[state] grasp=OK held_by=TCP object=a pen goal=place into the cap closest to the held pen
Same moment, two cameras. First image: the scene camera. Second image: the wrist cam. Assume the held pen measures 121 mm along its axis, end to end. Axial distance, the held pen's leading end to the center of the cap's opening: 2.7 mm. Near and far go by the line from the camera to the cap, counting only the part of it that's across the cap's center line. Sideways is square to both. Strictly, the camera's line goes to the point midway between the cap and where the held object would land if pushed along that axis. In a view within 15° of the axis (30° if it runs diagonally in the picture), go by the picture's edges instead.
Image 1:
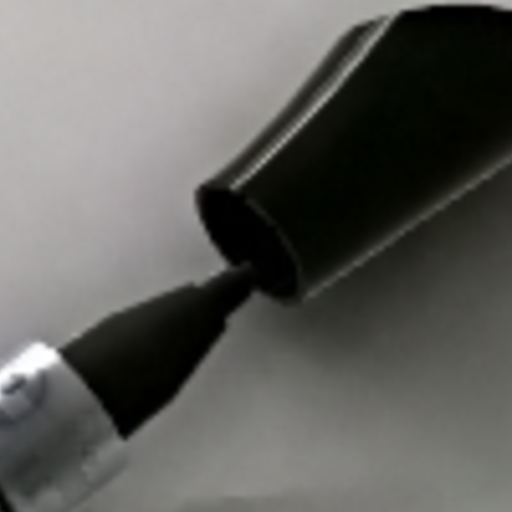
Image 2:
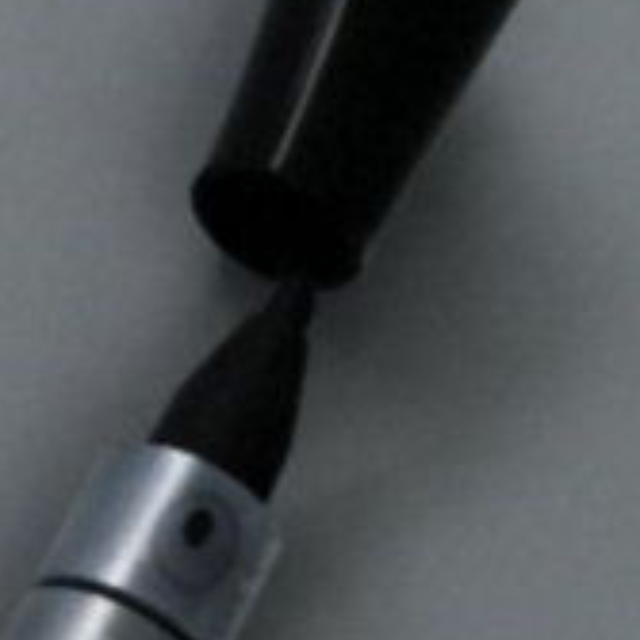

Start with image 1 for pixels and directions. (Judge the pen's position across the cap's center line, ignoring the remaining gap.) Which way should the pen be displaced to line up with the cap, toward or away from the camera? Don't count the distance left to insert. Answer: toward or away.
away
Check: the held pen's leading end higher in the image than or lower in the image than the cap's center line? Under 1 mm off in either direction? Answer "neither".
lower
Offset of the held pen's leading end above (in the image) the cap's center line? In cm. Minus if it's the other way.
-0.24
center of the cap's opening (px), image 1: (249, 243)
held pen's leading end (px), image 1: (255, 269)
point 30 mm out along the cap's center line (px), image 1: (23, 411)
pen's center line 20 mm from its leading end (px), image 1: (104, 383)
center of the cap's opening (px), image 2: (275, 227)
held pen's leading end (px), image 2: (307, 274)
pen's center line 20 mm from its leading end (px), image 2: (209, 466)
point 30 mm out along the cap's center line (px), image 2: (115, 515)
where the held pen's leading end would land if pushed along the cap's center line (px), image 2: (319, 250)
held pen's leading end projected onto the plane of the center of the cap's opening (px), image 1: (275, 254)
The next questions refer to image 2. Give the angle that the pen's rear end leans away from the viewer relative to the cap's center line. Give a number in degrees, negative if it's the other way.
-1
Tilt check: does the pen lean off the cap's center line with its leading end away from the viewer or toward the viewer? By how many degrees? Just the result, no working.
1° away
